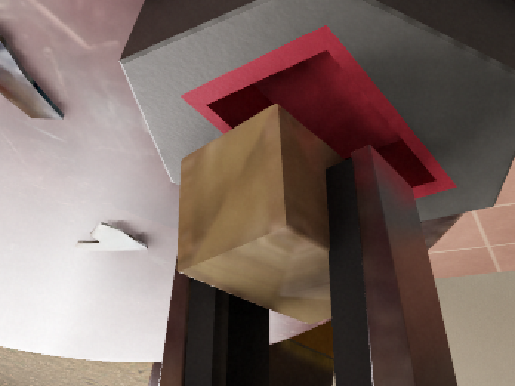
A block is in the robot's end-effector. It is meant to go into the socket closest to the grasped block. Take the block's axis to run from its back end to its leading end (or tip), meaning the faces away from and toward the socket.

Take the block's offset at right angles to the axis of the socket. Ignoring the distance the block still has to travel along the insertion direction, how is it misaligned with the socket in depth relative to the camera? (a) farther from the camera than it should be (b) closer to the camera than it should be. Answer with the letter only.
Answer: a

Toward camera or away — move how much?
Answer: 5 mm toward the camera.

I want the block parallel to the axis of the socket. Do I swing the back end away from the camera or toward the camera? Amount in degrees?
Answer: away, 1°

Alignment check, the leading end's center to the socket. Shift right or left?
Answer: right

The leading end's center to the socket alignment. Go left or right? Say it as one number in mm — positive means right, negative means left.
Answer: +8

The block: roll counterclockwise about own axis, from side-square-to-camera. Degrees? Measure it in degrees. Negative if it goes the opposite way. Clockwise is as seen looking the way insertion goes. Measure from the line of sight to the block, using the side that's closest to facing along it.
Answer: +32

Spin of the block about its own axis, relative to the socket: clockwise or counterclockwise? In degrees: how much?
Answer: 0°

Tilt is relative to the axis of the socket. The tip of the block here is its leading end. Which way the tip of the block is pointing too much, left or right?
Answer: It points too much to the left.

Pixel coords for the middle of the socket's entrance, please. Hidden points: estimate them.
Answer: (327, 145)

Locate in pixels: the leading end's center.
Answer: (290, 178)

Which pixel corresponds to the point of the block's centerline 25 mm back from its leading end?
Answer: (298, 272)

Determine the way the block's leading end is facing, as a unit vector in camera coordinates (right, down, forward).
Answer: [-0.06, -0.75, 0.66]

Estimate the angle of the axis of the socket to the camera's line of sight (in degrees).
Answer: 57°

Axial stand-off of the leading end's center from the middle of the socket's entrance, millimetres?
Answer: 8 mm

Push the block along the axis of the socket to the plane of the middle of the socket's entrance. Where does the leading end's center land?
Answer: (295, 152)

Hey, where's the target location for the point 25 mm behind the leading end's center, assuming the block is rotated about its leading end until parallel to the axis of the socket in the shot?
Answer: (275, 272)
